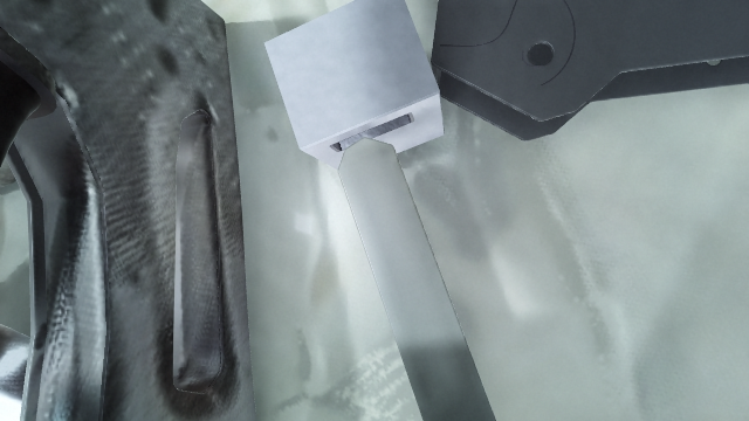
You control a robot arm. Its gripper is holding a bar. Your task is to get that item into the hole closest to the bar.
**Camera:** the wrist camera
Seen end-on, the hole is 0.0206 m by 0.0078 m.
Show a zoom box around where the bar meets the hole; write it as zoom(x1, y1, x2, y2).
zoom(230, 90, 510, 370)
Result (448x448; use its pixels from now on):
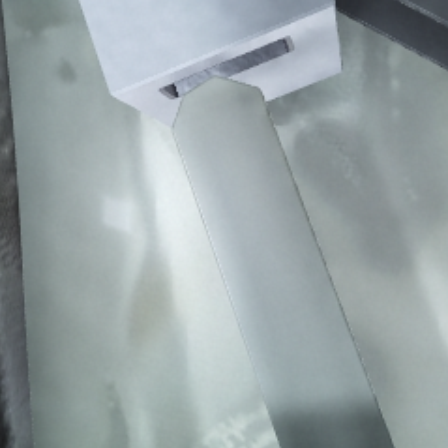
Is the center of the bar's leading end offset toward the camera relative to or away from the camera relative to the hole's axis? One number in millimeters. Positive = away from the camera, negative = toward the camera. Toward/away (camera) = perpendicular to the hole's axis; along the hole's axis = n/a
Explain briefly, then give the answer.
Leading end at (204, 81), hole at (227, 69)
Gap along the axis ≈ 1.7 mm
Pushed straight in, it lands at (200, 71)
Its miss has a component of 7.4 px toward the camera
Scale that way ≈ 1.93 px/mm
Offset = 7.4 / 1.93 = 3.8 mm
So: -3.8
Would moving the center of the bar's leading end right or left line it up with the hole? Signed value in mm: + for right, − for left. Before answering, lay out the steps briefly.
Leading end at (204, 81), hole at (227, 69)
Gap along the axis ≈ 1.7 mm
Pushed straight in, it lands at (200, 71)
Its miss has a component of 26.0 px left
Scale that way ≈ 6.38 px/mm
Offset = 26.0 / 6.38 = 4.1 mm
So: +4.1
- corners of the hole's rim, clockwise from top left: (161, 88), (285, 37), (290, 51), (175, 98)
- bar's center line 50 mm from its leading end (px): (315, 400)
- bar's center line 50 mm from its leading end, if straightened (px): (316, 398)
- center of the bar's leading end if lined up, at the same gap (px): (230, 79)
